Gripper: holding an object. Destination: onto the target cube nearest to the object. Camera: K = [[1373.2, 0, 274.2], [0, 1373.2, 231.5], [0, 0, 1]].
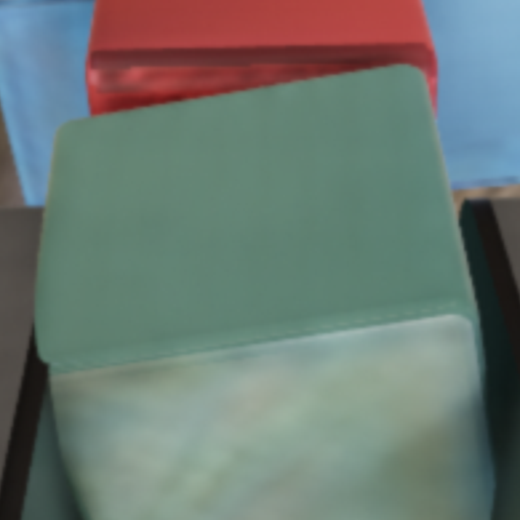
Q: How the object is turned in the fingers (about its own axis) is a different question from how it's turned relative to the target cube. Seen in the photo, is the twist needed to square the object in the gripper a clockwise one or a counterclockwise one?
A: It's a clockwise twist.
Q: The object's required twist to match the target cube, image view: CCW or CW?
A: CW
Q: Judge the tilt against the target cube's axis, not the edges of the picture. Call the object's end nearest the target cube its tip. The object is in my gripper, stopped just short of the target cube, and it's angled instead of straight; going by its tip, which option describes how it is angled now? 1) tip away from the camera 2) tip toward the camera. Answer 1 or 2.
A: 2
